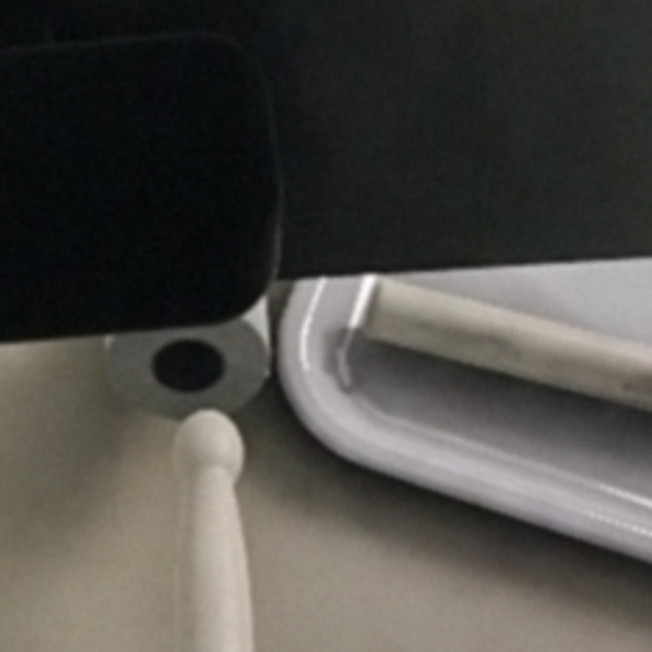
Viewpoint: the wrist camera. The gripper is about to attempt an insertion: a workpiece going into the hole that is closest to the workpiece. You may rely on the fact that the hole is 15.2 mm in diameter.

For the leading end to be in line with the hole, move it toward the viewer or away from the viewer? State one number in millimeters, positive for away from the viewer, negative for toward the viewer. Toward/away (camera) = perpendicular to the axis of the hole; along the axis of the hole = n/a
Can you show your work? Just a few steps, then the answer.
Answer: Leading end at (206, 417), hole at (188, 366)
Gap along the axis ≈ 14.5 mm
Pushed straight in, it lands at (204, 367)
Its miss has a component of 0.6 px away from the viewer
Scale that way ≈ 3.3 px/mm
Offset = 0.6 / 3.3 = 0.2 mm
=> -0.2
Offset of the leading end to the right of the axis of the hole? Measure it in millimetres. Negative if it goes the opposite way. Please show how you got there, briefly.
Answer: Leading end at (206, 417), hole at (188, 366)
Gap along the axis ≈ 14.5 mm
Pushed straight in, it lands at (204, 367)
Its miss has a component of 16.3 px to the right
Scale that way ≈ 4.55 px/mm
Offset = 16.3 / 4.55 = 3.6 mm
=> 3.6
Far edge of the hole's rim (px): (189, 391)
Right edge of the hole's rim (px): (223, 365)
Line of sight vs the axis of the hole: 45°
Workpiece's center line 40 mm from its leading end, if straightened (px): (213, 579)
